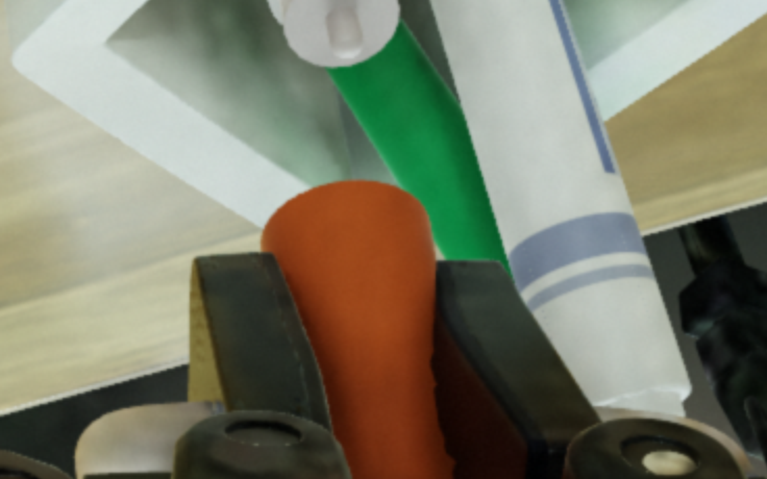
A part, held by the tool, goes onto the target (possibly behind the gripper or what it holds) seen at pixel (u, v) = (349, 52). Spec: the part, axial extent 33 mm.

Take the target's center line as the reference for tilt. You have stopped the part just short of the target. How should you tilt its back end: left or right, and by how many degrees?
Right, 4°
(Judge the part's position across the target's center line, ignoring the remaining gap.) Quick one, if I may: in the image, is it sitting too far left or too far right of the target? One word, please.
left
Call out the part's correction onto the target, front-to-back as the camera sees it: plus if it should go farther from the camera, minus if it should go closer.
+3 mm
